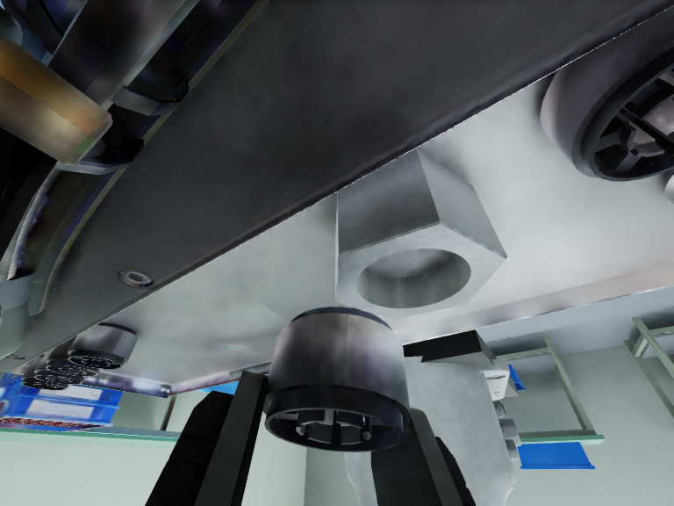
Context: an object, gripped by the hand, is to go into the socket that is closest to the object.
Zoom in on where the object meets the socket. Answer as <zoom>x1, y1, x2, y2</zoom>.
<zoom>190, 126, 570, 506</zoom>
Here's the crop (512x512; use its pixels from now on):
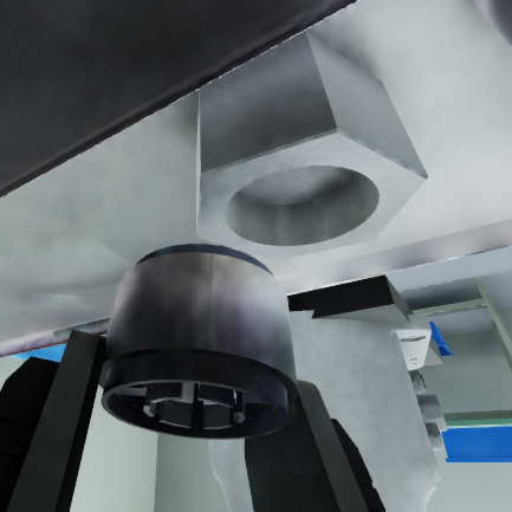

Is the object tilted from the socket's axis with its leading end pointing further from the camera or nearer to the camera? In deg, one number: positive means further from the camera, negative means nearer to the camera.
11

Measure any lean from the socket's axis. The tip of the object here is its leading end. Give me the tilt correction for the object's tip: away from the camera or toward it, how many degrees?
Toward the camera, 11°

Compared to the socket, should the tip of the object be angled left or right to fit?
Left.

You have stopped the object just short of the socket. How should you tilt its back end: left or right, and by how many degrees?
Right, 3°
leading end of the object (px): (203, 288)
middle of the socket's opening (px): (299, 212)
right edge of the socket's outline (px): (377, 205)
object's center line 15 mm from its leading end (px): (197, 359)
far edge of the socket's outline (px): (296, 245)
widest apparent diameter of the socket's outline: 156 px
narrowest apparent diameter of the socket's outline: 78 px
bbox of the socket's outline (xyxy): [225, 165, 379, 246]
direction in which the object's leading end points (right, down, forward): [0.08, -0.67, 0.74]
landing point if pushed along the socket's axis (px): (202, 212)
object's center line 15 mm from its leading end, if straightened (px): (203, 364)
